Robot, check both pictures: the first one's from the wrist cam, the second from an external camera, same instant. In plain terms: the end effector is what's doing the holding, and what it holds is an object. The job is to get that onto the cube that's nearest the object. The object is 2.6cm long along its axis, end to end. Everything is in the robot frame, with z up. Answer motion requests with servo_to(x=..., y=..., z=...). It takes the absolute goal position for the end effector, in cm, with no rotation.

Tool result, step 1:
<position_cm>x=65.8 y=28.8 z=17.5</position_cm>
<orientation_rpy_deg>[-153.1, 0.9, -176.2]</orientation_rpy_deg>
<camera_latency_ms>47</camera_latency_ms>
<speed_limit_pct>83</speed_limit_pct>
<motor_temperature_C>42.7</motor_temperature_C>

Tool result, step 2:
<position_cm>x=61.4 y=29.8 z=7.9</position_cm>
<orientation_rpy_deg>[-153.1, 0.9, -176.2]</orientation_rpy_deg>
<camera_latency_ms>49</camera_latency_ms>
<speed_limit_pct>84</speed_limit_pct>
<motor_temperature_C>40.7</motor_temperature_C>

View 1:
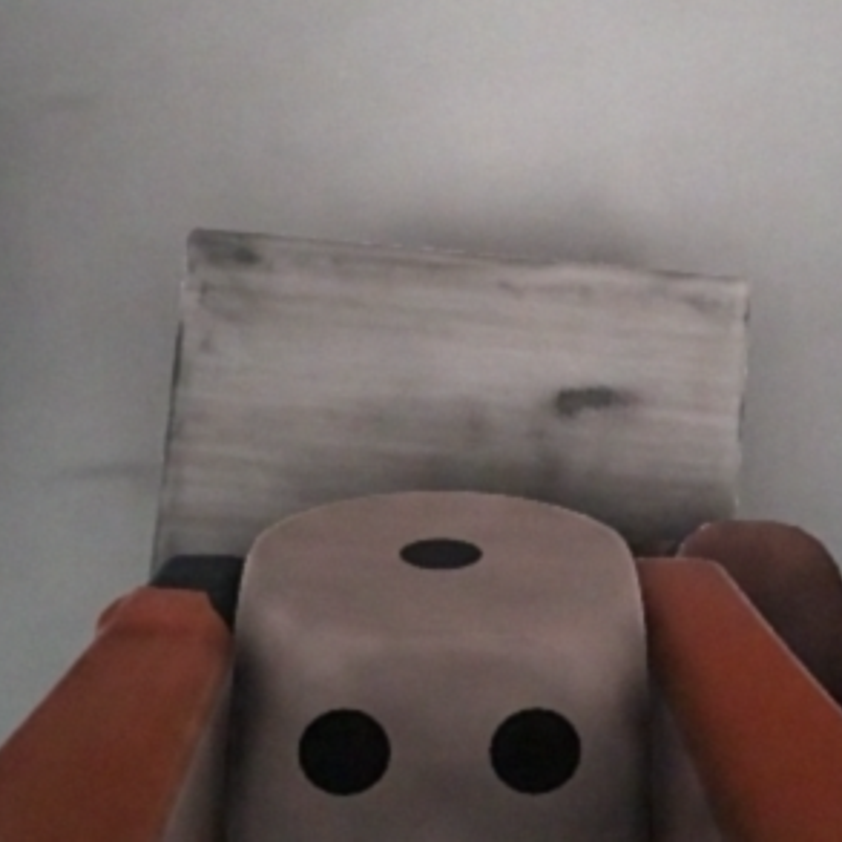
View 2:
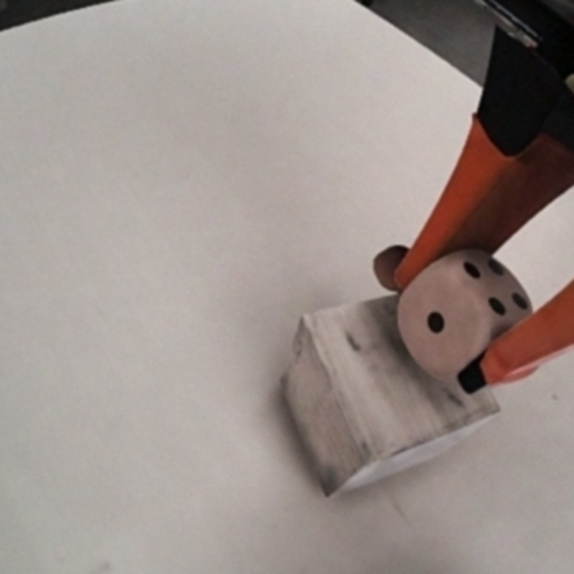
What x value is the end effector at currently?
61.4

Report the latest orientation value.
[-153.1, 0.9, -176.2]

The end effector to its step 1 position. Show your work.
Now at x=61.4 y=29.8 z=7.9
Move by x=4.4 y=-1.0 z=9.6
x: 61.4 + 4.4 = 65.8
y: 29.8 - 1.0 = 28.8
z: 7.9 + 9.6 = 17.5
Answer: servo_to(x=65.8, y=28.8, z=17.5)
